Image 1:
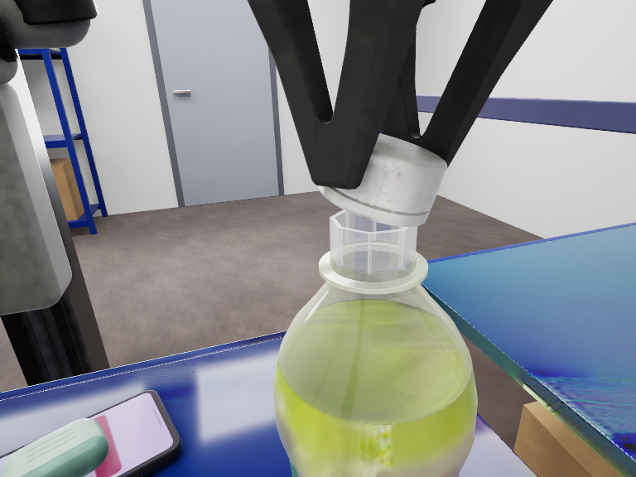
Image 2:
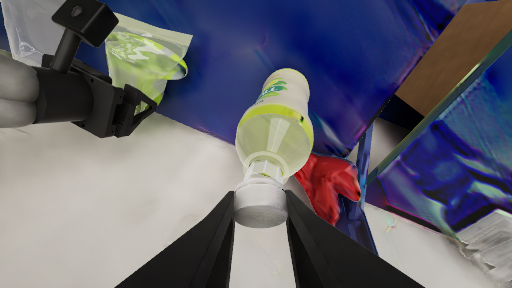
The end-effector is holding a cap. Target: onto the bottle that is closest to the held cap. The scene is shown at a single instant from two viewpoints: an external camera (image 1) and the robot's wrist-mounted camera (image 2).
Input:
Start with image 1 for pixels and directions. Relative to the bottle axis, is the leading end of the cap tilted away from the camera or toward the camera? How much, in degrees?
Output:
away, 2°
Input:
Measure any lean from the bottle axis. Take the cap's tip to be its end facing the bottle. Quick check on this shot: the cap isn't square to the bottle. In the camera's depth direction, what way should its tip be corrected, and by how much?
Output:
Toward the camera, 2°
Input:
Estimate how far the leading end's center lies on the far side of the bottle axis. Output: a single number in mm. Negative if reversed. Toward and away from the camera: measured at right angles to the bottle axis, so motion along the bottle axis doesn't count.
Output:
-0.3
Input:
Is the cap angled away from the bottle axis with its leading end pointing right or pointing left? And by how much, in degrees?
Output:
left, 17°
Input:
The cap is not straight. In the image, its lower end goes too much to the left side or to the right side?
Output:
left
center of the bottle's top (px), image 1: (373, 218)
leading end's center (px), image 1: (372, 200)
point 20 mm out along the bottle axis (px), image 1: (374, 146)
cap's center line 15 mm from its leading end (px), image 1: (390, 148)
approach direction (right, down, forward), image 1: [0.03, 0.93, 0.37]
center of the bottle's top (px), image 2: (262, 186)
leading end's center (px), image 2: (260, 192)
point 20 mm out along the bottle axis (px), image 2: (256, 212)
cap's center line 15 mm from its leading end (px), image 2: (260, 216)
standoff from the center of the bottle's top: 5.4 mm
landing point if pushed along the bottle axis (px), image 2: (261, 186)
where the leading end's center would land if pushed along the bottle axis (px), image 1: (372, 218)
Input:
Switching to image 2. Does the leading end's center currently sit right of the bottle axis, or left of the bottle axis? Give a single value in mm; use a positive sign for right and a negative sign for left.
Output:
-0.4
